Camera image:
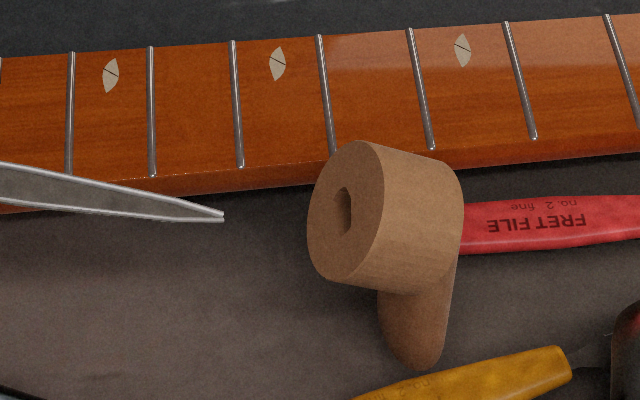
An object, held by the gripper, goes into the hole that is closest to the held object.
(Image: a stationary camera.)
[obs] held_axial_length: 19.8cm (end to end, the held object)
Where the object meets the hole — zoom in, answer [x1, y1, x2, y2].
[50, 40, 410, 400]
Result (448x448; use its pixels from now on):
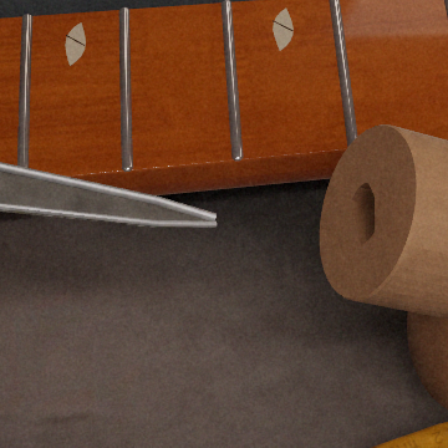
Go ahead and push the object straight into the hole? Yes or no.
No. Tilt the object's rear end 2° up in the image and 2° toward the camera, pivoting on its leading end. Shift the object 7.6 mm up in the image and 4.0 mm away from the camera. Then slide it straight in.
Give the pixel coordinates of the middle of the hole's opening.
[365, 211]
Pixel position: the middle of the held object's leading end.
[215, 220]
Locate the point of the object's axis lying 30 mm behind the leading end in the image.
[52, 193]
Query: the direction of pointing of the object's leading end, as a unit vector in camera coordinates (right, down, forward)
[0.87, 0.16, 0.46]
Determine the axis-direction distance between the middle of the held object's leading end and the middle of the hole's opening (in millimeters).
32.1 mm
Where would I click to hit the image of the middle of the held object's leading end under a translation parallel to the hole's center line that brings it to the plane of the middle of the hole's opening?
[367, 252]
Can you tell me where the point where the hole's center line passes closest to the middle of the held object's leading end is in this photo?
[215, 176]
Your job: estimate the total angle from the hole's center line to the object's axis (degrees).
3°
